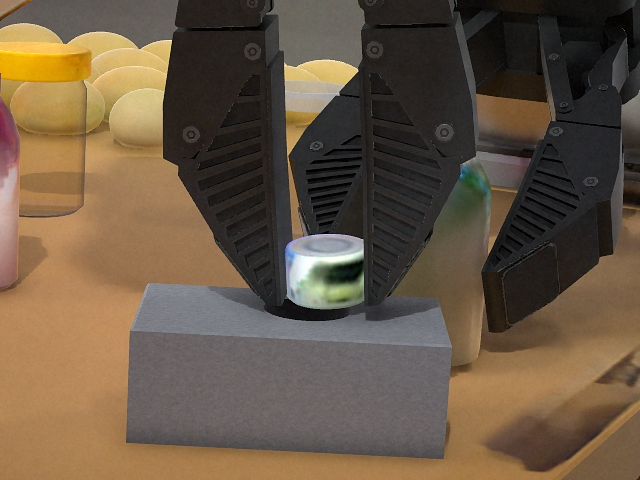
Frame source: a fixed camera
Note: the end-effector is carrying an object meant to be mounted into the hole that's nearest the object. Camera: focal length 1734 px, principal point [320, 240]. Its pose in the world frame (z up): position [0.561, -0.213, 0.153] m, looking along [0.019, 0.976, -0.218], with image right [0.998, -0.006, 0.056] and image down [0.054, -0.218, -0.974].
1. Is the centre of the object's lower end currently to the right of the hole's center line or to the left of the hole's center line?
Right
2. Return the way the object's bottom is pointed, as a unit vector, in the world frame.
[0.08, 0.07, -0.99]
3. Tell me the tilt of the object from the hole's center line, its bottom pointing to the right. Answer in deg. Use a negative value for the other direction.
5
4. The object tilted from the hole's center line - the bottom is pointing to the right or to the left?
Right
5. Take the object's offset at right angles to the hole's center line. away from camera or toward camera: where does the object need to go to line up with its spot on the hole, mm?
toward camera, 3.6 mm
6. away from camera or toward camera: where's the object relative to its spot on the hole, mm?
away from camera, 3.6 mm
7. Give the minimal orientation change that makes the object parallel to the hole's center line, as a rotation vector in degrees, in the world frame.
[-4, 5, 0]
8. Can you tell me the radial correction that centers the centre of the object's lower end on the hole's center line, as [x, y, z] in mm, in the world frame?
[-5.7, -3.5, 0.0]
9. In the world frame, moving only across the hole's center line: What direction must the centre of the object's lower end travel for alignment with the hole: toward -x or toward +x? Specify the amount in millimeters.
5.7 mm -x
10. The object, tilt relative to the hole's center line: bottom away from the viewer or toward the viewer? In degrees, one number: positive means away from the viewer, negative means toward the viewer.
4
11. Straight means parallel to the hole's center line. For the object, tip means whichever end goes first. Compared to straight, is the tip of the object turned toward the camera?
No
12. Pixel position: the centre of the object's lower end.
[328, 296]
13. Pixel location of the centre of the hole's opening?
[307, 309]
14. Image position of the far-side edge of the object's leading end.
[328, 283]
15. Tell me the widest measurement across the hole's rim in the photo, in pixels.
87
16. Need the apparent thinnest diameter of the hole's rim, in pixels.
22
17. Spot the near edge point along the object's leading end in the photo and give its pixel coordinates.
[328, 310]
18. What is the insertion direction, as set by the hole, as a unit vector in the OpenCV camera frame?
[-0.06, 0.97, 0.22]
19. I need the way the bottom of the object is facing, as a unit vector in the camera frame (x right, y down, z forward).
[0.02, 0.96, 0.29]
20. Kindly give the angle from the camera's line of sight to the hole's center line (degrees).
75
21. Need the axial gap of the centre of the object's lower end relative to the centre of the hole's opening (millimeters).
2.9
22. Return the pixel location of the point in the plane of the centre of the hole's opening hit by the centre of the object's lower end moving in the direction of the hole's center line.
[327, 307]
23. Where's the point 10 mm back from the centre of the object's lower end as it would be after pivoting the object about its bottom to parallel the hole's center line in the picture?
[330, 261]
